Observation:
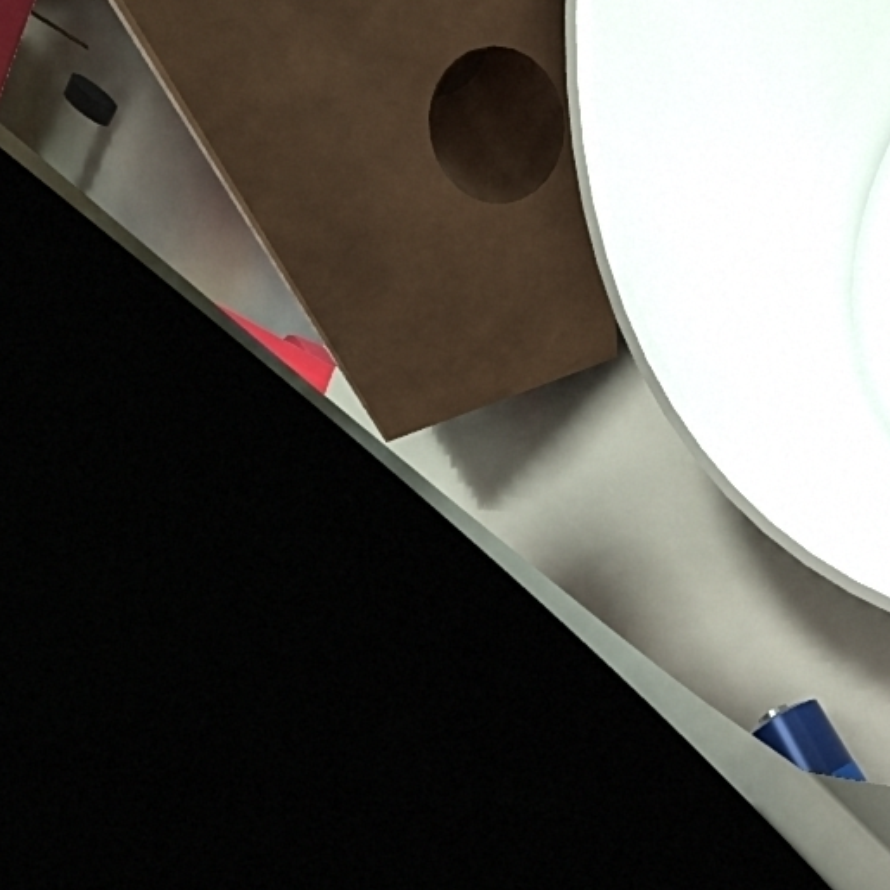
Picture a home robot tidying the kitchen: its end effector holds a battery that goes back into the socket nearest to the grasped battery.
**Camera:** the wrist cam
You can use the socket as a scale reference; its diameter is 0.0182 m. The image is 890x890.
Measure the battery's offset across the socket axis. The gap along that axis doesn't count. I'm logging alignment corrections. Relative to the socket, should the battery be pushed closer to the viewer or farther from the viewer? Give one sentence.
It should be pushed closer to the viewer.

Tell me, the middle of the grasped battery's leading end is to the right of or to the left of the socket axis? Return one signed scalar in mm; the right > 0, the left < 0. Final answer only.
-12.9
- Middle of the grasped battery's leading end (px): (772, 712)
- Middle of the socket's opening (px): (500, 132)
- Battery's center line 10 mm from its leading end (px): (805, 766)
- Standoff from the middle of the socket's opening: 82.3 mm
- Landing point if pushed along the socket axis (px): (495, 287)
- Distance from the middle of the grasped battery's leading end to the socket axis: 22.3 mm
